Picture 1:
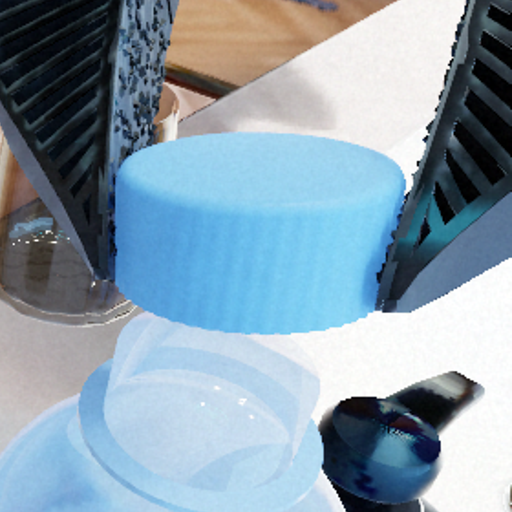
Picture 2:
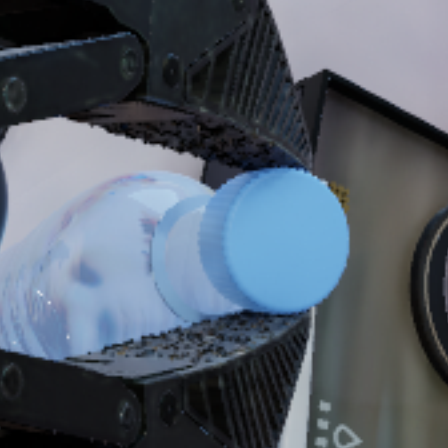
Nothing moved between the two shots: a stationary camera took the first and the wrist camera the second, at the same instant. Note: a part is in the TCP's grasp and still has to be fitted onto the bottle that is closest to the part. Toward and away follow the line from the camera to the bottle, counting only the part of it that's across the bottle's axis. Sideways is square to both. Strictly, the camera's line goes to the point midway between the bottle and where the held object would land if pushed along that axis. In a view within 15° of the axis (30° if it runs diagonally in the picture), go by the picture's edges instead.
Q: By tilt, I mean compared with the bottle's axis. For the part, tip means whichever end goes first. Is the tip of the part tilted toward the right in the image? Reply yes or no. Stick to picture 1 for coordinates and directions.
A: yes
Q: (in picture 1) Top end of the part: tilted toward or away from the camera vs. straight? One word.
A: away
